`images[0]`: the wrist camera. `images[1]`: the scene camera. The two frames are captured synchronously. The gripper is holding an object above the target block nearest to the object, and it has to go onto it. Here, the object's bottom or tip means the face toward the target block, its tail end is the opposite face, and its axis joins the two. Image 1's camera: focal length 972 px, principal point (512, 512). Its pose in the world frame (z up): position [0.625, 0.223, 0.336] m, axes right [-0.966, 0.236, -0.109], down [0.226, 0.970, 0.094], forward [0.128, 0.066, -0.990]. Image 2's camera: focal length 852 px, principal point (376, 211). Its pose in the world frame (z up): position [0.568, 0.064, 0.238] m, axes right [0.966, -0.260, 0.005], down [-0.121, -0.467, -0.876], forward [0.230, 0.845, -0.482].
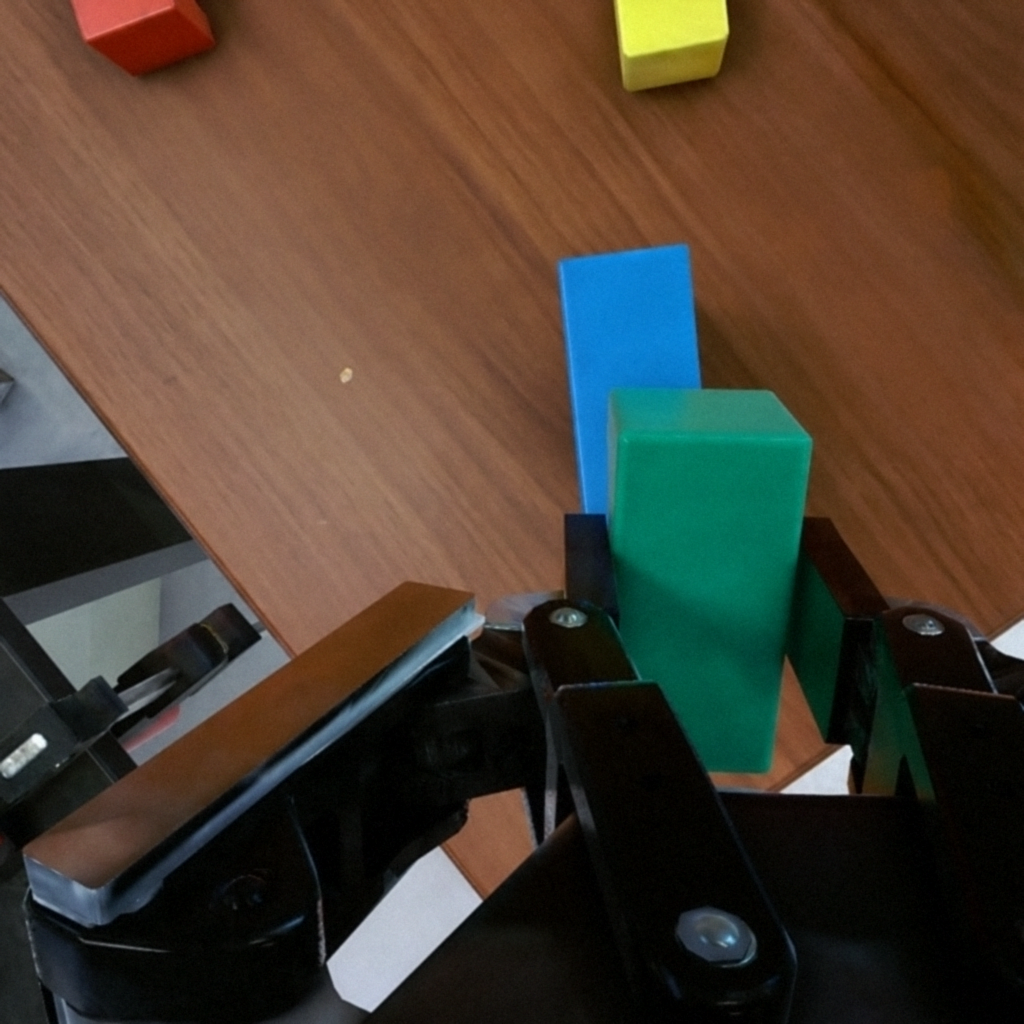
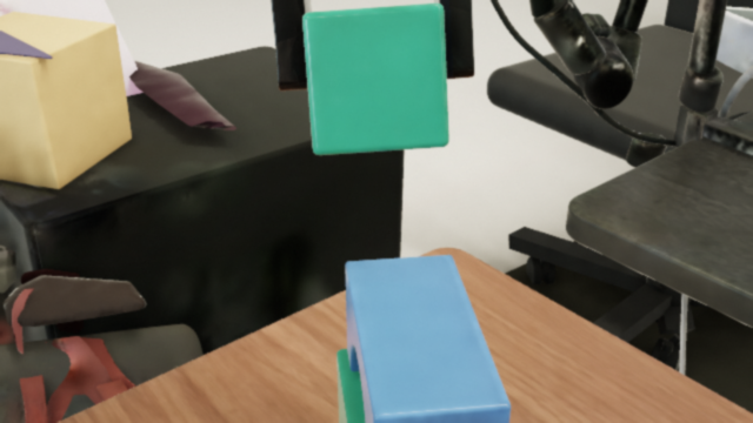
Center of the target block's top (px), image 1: (635, 389)
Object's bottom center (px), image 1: (678, 544)
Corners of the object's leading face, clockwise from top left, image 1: (608, 385), (774, 388), (741, 685), (594, 681)
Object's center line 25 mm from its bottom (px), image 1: (697, 604)
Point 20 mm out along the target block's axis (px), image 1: (636, 386)
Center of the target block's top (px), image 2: (418, 324)
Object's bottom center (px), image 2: (382, 132)
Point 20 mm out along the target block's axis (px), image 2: (421, 250)
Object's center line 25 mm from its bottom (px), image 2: (375, 27)
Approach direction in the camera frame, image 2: [-0.01, 0.88, 0.48]
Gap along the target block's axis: 35.7 mm
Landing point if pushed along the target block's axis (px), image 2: (381, 256)
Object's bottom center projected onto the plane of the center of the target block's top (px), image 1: (669, 523)
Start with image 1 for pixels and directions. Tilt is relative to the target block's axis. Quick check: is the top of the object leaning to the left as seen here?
No.
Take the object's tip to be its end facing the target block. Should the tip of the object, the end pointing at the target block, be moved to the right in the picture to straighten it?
Yes
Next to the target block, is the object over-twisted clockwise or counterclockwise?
clockwise
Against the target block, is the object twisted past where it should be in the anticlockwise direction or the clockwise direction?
clockwise
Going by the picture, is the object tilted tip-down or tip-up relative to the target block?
tip-up
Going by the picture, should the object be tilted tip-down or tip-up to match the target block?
tip-down
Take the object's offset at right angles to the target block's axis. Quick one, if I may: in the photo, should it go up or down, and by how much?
Up, 29.8 mm
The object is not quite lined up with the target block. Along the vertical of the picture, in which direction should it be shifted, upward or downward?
Upward
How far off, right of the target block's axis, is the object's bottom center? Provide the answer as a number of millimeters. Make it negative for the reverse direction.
+7.8
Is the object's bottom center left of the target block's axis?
No
